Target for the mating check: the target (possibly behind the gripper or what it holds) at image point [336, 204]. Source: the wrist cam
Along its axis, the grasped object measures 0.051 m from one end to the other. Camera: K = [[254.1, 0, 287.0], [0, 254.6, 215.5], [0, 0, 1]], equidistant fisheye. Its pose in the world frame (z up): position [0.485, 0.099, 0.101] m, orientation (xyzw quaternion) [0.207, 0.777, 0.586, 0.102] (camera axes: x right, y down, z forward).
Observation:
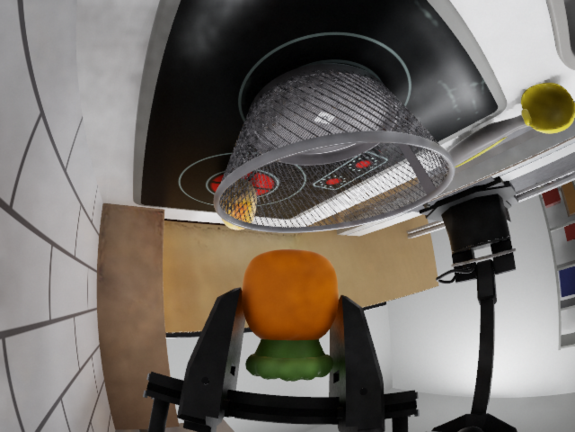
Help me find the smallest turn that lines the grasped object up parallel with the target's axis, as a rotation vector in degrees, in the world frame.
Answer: [-11, -1, 0]
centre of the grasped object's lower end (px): (290, 258)
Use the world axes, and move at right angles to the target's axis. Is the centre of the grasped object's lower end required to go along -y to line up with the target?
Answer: no
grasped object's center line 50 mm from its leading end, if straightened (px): (300, 370)
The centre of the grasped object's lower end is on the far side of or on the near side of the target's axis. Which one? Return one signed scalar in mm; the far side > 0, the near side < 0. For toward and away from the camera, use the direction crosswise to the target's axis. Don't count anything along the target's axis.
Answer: -15
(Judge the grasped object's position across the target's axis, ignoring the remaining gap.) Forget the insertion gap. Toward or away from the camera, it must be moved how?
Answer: Away from the camera
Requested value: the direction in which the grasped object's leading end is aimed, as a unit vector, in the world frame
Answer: [-0.01, 0.19, -0.98]
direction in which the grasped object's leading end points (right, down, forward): [0.01, -0.90, 0.44]
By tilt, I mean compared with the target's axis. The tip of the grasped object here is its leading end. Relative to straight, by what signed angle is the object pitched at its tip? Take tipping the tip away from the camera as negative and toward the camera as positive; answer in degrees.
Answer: -10.0°
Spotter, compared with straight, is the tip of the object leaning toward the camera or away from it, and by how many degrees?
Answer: Away from the camera, 10.0°
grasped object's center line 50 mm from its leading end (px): (289, 375)
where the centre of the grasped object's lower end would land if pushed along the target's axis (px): (285, 200)
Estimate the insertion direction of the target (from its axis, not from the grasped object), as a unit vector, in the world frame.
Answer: [0.00, 0.00, -1.00]
